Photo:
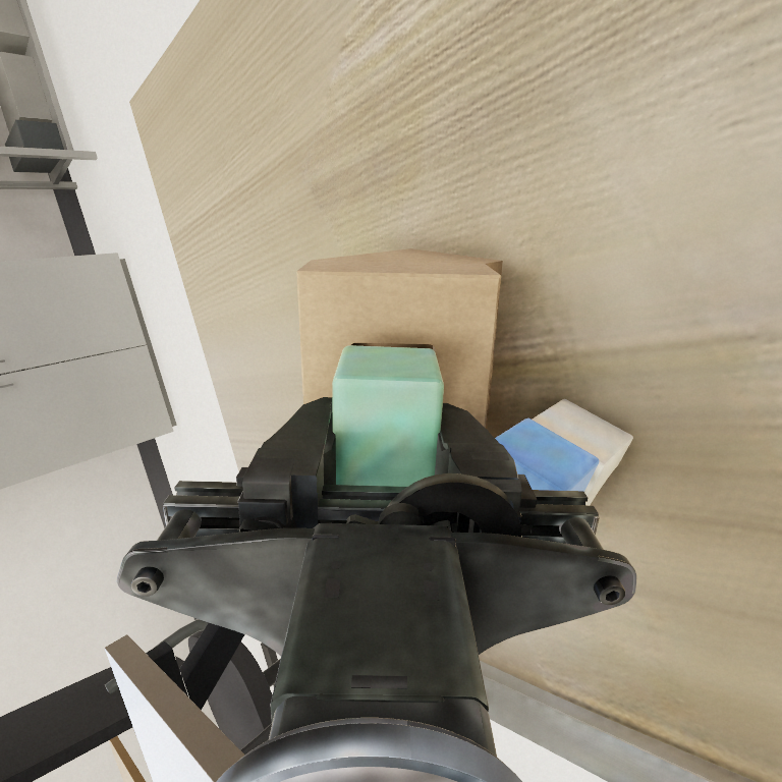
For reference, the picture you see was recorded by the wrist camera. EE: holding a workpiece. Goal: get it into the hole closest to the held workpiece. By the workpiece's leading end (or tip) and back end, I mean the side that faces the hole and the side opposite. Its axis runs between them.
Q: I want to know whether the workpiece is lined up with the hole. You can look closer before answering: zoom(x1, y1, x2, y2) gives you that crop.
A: zoom(180, 240, 490, 550)
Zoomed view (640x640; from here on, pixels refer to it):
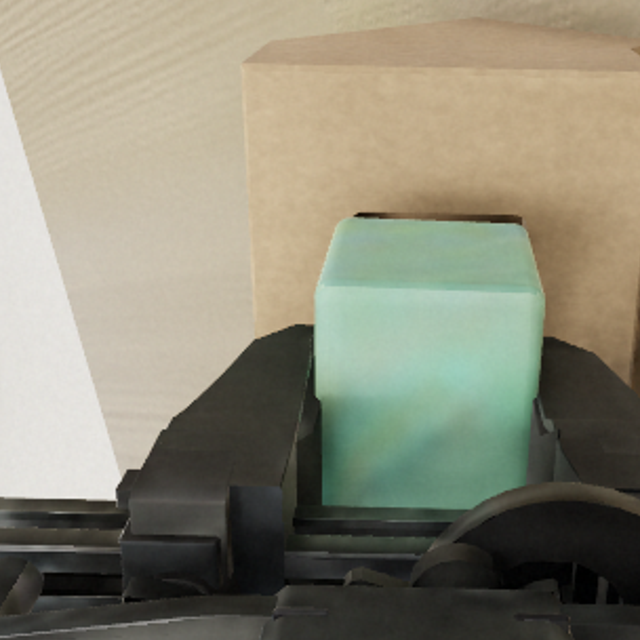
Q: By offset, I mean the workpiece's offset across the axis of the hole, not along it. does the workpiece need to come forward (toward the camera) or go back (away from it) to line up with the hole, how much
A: back, 4.1 mm
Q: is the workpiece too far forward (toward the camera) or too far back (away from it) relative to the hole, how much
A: too far forward, 4.1 mm
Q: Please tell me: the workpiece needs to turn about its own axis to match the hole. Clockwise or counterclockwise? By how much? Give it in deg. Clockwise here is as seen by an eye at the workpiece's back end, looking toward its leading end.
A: 1.0° counterclockwise
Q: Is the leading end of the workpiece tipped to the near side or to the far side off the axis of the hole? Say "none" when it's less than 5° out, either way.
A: none
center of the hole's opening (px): [435, 373]
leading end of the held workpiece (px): [426, 391]
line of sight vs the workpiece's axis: 26.5°
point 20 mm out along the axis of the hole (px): [435, 427]
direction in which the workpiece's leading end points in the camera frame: [0.01, -0.37, 0.93]
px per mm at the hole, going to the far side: 5.1
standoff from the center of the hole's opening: 15.4 mm
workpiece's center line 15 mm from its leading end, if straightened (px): [424, 435]
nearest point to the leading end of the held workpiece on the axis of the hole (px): [435, 414]
